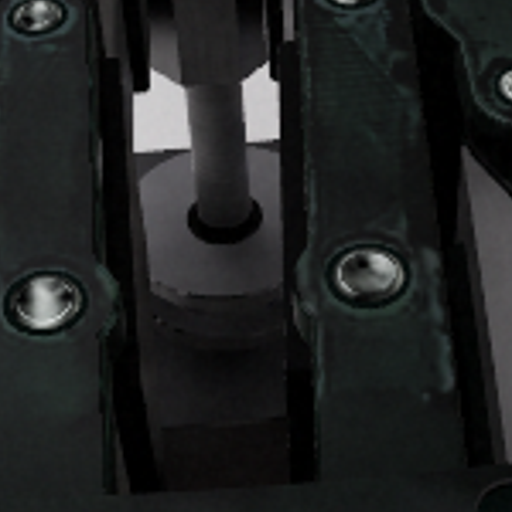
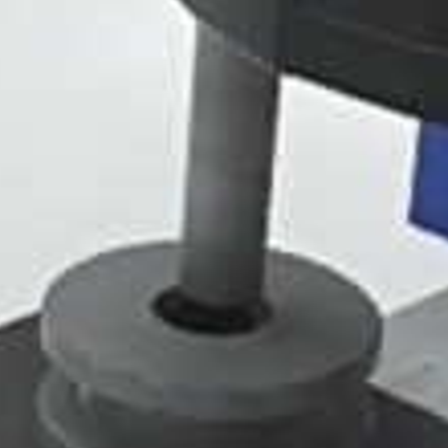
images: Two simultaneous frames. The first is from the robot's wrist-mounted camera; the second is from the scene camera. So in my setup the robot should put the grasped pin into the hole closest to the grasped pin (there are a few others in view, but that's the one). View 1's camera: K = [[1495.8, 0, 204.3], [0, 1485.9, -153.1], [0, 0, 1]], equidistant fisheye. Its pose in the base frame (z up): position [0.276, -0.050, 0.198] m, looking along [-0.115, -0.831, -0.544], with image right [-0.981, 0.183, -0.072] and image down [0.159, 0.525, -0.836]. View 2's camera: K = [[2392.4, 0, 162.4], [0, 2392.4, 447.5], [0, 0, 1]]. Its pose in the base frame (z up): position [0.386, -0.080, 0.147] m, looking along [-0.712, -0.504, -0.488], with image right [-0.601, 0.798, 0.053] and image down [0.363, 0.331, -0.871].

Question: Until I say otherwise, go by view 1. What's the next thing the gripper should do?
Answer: It's lined up and straight, so push it straight in.
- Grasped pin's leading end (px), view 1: [224, 214]
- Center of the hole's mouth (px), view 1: [224, 217]
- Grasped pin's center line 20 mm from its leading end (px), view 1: [213, 84]
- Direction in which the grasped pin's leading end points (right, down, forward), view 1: [0.07, 0.83, 0.55]
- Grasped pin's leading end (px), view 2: [219, 297]
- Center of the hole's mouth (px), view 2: [212, 308]
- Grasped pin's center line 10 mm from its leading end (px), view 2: [230, 163]
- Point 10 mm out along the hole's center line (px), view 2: [222, 176]
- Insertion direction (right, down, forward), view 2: [-0.05, 0.87, 0.49]
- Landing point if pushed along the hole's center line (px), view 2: [218, 310]
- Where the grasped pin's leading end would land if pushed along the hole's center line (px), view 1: [225, 220]
